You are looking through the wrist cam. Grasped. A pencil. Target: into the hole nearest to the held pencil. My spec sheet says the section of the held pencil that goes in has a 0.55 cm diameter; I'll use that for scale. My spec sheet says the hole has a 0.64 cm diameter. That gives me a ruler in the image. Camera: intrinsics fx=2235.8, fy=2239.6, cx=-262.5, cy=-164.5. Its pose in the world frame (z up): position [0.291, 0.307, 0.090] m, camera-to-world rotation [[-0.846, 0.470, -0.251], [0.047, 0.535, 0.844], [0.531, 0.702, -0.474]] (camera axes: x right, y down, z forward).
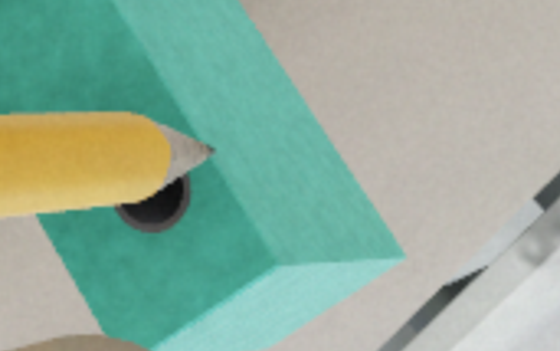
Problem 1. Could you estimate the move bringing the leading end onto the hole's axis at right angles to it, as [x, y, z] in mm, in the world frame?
[5.5, 4.3, -1.6]

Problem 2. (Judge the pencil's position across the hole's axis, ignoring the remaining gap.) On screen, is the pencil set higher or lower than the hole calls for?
higher

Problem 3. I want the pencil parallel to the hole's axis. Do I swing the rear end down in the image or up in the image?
Up

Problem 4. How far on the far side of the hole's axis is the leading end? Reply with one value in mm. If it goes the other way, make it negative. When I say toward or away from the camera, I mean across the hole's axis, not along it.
-6

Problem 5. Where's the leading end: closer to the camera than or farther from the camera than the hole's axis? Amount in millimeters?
Closer, 6 mm

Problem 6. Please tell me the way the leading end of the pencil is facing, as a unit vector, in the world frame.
[-0.61, 0.79, -0.06]

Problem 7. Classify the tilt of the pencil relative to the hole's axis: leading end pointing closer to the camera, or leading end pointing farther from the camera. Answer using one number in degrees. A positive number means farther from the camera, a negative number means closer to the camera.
+2.5

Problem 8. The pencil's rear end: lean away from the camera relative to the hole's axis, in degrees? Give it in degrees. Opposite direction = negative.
-2.5

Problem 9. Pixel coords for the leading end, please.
(212, 151)

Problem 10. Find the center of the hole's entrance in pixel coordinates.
(150, 188)

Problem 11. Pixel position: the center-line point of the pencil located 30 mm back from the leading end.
(80, 160)

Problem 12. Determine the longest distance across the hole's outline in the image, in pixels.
72 px

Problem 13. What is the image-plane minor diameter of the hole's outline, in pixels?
65 px

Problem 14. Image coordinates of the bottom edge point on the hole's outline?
(150, 224)

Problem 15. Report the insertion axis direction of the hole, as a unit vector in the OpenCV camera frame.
[0.56, 0.13, 0.82]

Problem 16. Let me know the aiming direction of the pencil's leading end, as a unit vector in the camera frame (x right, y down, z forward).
[0.52, 0.10, 0.85]

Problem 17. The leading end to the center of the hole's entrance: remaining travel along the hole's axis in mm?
1 mm

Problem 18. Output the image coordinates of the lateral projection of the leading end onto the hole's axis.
(146, 188)

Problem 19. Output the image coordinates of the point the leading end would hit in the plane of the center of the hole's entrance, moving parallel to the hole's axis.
(216, 151)
